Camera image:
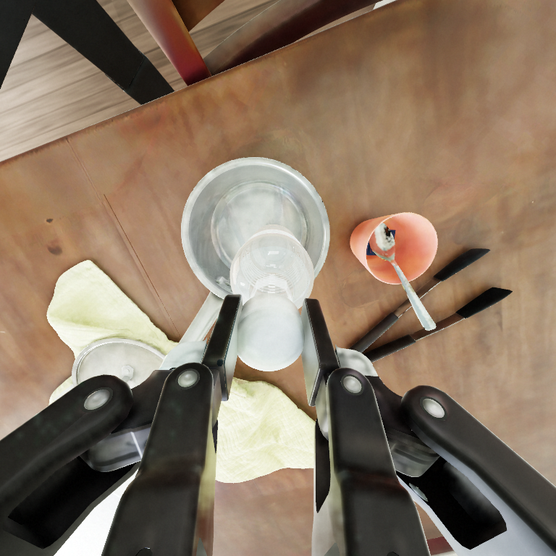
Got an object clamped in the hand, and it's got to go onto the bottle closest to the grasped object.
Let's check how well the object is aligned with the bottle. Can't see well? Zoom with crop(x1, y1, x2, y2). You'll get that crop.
crop(220, 270, 320, 370)
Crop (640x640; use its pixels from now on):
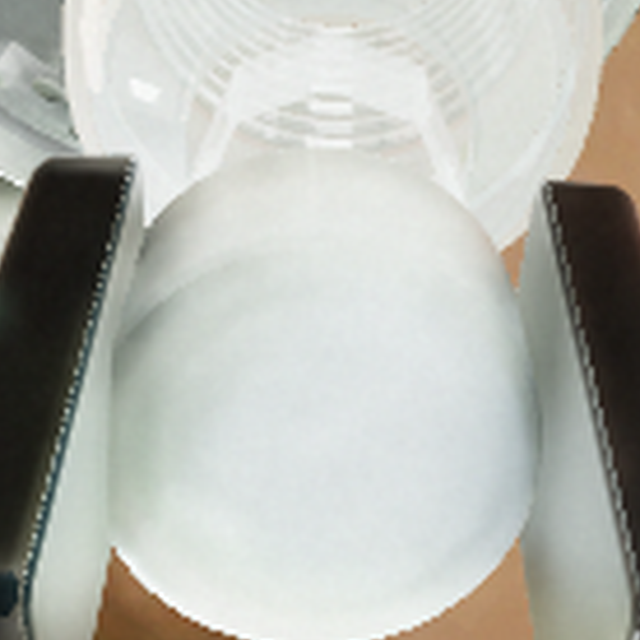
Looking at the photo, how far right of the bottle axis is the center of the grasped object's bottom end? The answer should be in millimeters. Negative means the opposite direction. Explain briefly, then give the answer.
Leading end at (315,335), bottle at (326,208)
Gap along the axis ≈ 19.9 mm
Pushed straight on, it lands at (321,224)
Its miss has a component of 3.7 px left
Scale that way ≈ 11.48 px/mm
Offset = 3.7 / 11.48 = 0.3 mm
Answer: -0.3
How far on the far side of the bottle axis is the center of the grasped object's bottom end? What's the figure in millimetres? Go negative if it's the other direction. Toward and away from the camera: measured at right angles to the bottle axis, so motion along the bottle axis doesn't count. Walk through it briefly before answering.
Leading end at (315,335), bottle at (326,208)
Gap along the axis ≈ 19.9 mm
Pushed straight on, it lands at (321,224)
Its miss has a component of 16.8 px farther from the camera
Scale that way ≈ 10.58 px/mm
Offset = 16.8 / 10.58 = 1.6 mm
Answer: 1.6
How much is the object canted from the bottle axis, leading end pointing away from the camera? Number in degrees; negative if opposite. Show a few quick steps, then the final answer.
If it were straight, the object would be seen about 28° from end-on
It's seen about 27° from end-on
Its back end leans 28 - 27 = 1° closer to the camera, so its leading end points farther from the camera
Answer: 1
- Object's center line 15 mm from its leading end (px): (314,445)
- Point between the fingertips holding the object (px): (320,268)
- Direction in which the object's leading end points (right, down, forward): [-0.03, -0.27, 0.96]
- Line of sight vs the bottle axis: 23°
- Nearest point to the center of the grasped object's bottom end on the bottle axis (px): (321,316)
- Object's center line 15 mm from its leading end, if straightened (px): (309,449)
